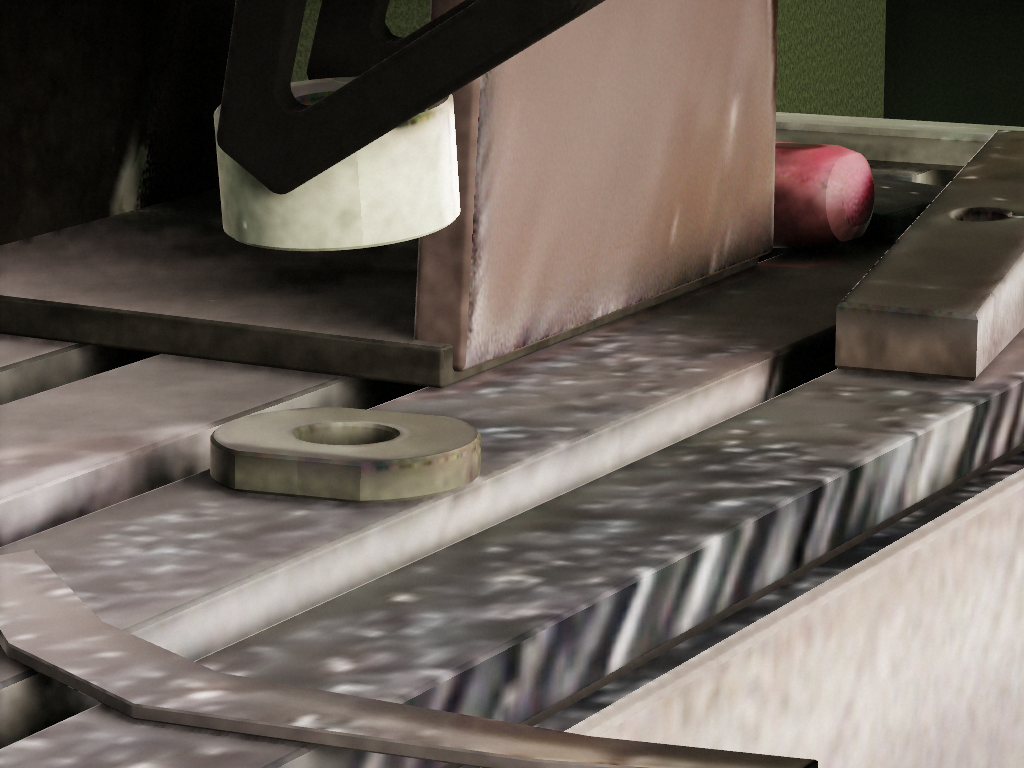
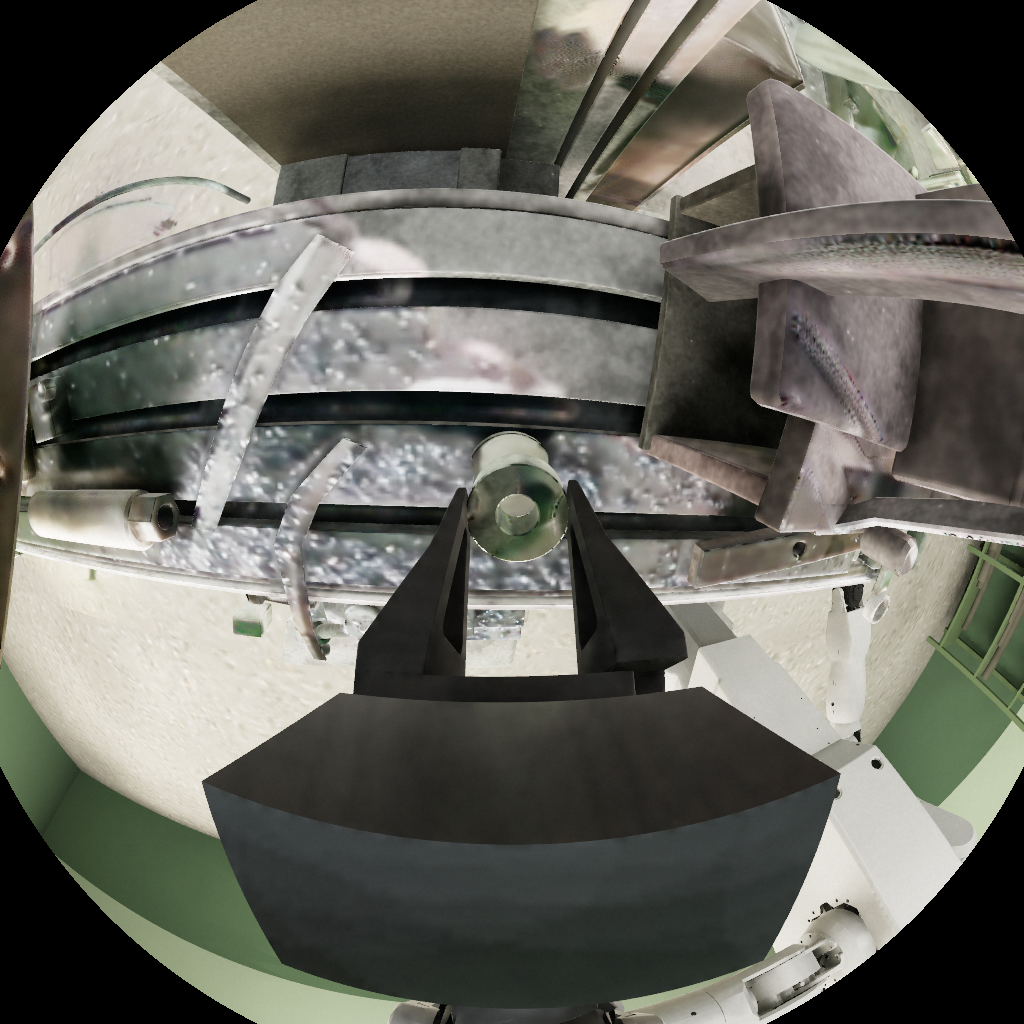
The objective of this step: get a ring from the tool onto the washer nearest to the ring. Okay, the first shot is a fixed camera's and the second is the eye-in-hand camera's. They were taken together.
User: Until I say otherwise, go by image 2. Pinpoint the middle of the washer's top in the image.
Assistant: [510, 476]
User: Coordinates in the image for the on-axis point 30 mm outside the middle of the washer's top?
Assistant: [516, 495]
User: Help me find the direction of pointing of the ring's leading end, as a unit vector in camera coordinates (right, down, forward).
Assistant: [0.02, -0.33, 0.94]
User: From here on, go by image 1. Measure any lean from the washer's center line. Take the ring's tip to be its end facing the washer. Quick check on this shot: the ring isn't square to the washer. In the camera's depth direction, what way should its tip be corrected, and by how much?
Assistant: Toward the camera, 5°
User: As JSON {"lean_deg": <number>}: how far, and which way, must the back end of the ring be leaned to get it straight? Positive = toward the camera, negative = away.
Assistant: {"lean_deg": -5}
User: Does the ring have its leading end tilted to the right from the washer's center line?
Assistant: yes
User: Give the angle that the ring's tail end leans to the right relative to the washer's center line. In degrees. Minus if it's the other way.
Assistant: -4
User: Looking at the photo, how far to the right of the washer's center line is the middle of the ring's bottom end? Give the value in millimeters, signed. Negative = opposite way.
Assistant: -0.5
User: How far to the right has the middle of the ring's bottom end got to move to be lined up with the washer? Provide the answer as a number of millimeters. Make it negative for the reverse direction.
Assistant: +0.5
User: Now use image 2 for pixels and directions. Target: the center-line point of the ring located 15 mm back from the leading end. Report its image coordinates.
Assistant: [517, 510]
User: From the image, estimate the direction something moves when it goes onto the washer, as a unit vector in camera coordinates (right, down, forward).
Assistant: [-0.09, -0.36, 0.93]
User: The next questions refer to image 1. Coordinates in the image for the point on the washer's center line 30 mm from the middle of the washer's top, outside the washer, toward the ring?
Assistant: [345, 260]
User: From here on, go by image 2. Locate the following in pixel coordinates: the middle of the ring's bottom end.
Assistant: [517, 499]
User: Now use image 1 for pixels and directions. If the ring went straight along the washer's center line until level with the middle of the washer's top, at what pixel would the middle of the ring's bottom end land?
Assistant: [343, 433]
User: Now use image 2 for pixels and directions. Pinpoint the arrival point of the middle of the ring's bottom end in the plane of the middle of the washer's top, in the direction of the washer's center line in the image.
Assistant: [510, 476]
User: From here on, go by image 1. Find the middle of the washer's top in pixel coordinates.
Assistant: [345, 433]
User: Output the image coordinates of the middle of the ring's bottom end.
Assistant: [342, 221]
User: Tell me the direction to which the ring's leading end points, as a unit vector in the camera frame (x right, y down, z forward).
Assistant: [0.06, 0.96, 0.28]
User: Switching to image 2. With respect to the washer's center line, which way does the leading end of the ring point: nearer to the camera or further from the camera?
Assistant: further
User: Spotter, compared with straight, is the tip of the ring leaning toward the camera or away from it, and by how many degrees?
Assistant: Away from the camera, 3°
